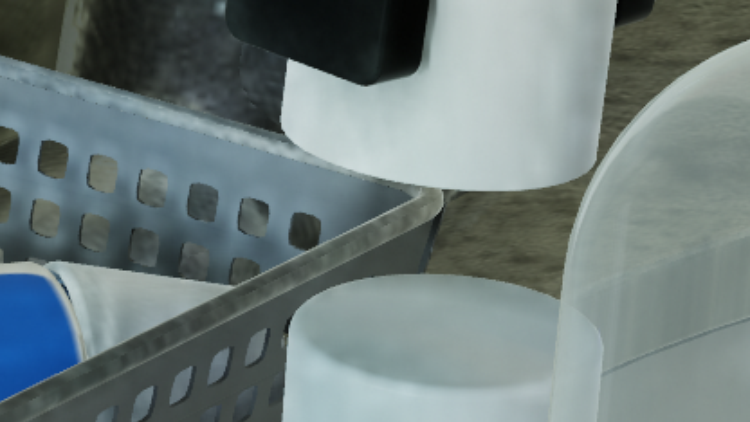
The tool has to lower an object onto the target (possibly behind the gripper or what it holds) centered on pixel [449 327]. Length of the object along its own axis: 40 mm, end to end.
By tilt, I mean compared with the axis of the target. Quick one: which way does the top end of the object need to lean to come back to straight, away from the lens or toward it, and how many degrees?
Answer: Toward the lens, 2°
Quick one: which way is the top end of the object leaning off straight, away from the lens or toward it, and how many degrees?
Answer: Away from the lens, 2°
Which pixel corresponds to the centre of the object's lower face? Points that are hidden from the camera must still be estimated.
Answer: [438, 139]
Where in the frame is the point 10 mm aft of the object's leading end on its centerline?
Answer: [449, 50]
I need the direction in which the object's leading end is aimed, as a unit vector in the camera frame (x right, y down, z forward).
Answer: [-0.11, 0.93, 0.34]
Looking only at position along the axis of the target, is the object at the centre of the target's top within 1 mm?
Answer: no
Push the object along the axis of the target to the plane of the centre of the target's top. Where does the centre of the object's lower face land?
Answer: [423, 324]
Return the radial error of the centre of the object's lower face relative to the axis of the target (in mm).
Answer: 2.8
